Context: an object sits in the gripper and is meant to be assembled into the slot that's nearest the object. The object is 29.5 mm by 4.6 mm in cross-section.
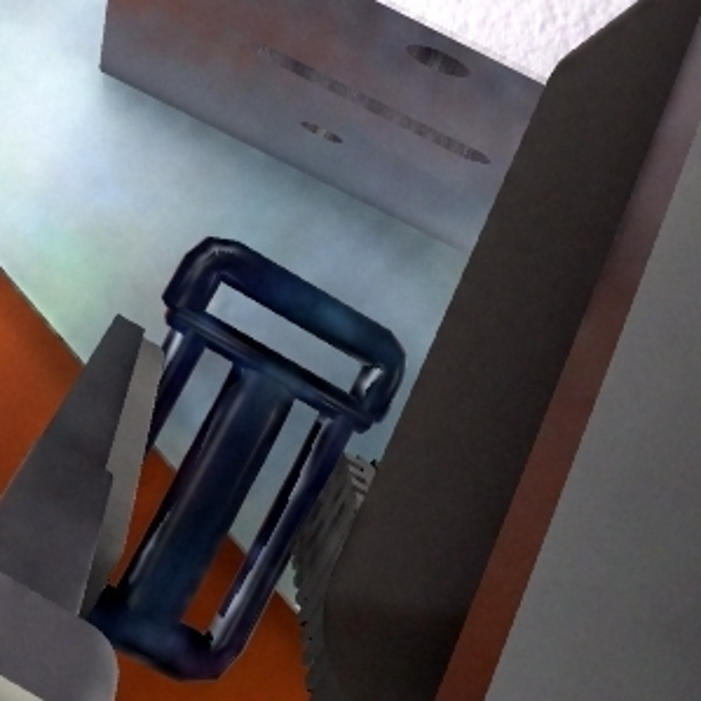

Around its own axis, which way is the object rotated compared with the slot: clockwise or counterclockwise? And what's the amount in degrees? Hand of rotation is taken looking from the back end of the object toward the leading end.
11° clockwise

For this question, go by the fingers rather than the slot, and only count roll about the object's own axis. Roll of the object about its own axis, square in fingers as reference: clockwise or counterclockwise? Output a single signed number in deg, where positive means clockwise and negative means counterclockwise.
12

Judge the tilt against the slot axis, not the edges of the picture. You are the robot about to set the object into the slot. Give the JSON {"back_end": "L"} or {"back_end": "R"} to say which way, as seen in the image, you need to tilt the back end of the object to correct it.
{"back_end": "R"}

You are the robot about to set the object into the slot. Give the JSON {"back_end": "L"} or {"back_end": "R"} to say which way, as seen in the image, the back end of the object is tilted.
{"back_end": "L"}
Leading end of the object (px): [313, 285]
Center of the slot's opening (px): [368, 103]
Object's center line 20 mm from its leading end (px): [228, 447]
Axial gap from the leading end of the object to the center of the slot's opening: 22 mm
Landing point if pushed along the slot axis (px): [392, 113]
